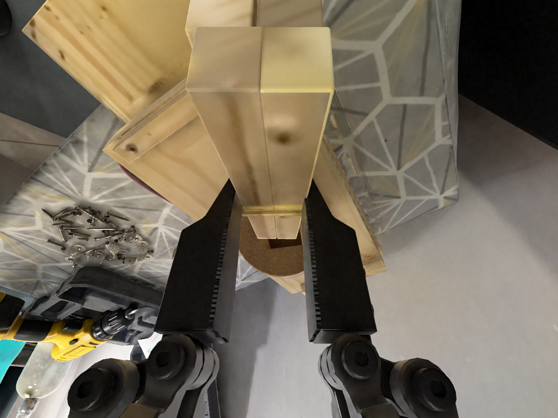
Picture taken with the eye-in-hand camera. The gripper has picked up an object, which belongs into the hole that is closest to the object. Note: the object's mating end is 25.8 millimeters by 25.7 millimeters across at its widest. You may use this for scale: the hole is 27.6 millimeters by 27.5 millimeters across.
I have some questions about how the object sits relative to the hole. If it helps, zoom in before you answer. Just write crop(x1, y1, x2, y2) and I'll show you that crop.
crop(180, 150, 330, 300)
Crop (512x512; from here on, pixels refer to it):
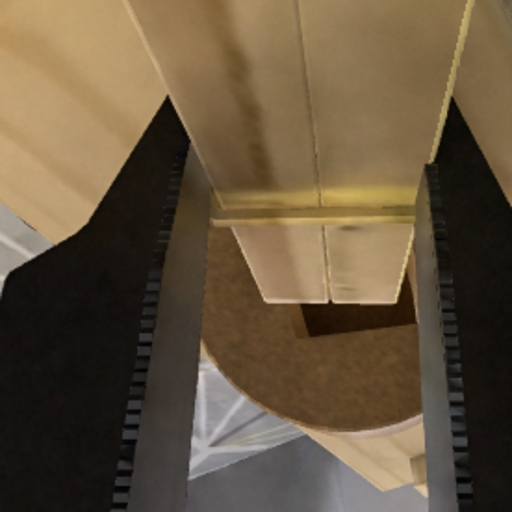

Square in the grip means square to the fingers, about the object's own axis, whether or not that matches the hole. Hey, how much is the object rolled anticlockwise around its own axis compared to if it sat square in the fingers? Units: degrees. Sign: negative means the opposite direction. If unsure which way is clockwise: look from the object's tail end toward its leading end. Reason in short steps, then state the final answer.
Across its leading end, its midline runs from (254, 232) to (396, 233)
Square in the fingers, that would run from (254, 233) to (396, 232)
So it's rolled about 1° clockwise
Final answer: -1

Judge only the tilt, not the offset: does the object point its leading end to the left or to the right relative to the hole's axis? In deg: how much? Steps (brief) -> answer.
Leading end at (325, 233)
50 mm back along its center line: (314, 119)
If it were straight, that would be at (287, 124)
The difference has a component of 26.4 px to the right
At about 8.12 px/mm, that's 26.4 / 8.12 = 3.3 mm
Its tail end leans asin(3.3 / 50) = 4° that way, so its leading end points to the left
Final answer: left, 4 degrees

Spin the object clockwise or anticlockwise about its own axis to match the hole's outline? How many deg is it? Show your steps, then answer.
Across its leading end, its midline runs from (254, 232) to (396, 233)
Matched to the hole, that would run from (254, 241) to (395, 225)
So it's rolled about 7° clockwise
Final answer: anticlockwise, 7 degrees

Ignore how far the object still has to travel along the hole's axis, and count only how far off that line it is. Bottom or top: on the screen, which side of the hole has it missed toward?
top

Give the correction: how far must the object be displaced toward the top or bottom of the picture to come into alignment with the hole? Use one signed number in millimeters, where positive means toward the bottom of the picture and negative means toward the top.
+1.7 mm
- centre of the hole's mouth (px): (345, 262)
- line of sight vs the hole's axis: 14 degrees
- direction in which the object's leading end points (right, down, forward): [0.01, 0.32, 0.95]
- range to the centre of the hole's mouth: 16.2 cm
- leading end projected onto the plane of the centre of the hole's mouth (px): (332, 254)
